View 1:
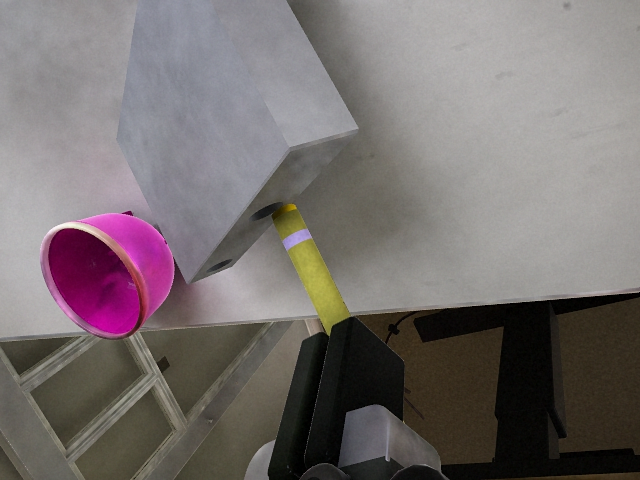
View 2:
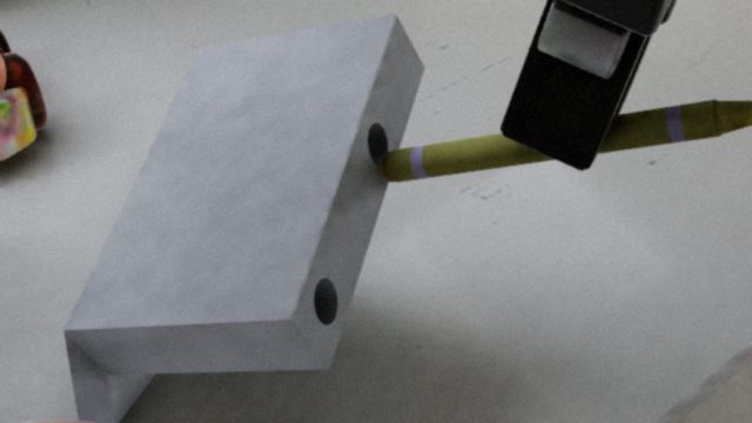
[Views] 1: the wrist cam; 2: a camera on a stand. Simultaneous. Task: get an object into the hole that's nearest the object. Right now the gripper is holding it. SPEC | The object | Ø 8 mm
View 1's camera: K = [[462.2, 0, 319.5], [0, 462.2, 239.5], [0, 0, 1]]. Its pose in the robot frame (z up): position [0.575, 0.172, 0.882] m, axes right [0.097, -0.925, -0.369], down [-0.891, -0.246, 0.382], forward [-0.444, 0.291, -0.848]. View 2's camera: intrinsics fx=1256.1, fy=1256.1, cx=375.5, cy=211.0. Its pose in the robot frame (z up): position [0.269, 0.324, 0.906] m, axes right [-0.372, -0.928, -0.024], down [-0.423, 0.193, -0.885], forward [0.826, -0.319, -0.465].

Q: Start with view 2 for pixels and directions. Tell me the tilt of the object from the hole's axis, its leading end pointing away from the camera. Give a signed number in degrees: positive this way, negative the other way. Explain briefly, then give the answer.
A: If it were straight, the object would be seen about 63° from end-on
It's seen about 62° from end-on
Its back end leans 63 - 62 = 1° towards the camera, so its leading end points away from the camera
Final answer: +1

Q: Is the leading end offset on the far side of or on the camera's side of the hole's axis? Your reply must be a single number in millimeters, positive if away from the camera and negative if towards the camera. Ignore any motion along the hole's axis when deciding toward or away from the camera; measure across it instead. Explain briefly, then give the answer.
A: View 2: leading end at (388, 167), hole at (378, 144)
View 1: leading end at (282, 209), hole at (265, 211)
Let g be the gap along the axis, d the offset away from view 2's camera, and s the offset downward in view 2
s ≈ 5.8 mm
In view 2 it looks 1.8 mm out along the axis: 0.89 g + 0.46 d = 1.8
In view 1 it looks 4.4 mm across the axis (right is positive): 0.96 d + 0.26 s = 4.4
Solving: g = 0.5 mm, d = 3.0 mm
Final answer: +3.0

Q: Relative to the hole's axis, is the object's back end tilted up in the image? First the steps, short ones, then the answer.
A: Leading end at (388, 167)
50 mm back along its center line: (583, 138)
If it were straight, that would be at (585, 145)
The difference has a component of 7.8 px up in the image
At about 4.47 px/mm, that's 7.8 / 4.47 = 1.7 mm
Its back end leans asin(1.7 / 50) = 2° that way, so its leading end points down in the image
Final answer: Yes

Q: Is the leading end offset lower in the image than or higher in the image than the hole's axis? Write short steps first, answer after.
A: Leading end at (388, 167), hole at (378, 144)
Gap along the axis ≈ 0.5 mm
Pushed straight in, it lands at (386, 167)
Its miss has a component of 23.9 px down in the image
Scale that way ≈ 4.14 px/mm
Offset = 23.9 / 4.14 = 5.8 mm
Final answer: Lower

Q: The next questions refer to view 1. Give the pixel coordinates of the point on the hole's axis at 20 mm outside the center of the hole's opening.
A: (300, 277)

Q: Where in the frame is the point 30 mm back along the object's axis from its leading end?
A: (330, 307)

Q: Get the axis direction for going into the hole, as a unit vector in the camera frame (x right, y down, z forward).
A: [-0.47, -0.87, 0.12]

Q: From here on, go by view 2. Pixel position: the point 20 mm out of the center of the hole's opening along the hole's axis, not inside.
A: (453, 135)

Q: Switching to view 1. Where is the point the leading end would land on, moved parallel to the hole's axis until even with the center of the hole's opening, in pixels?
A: (281, 208)
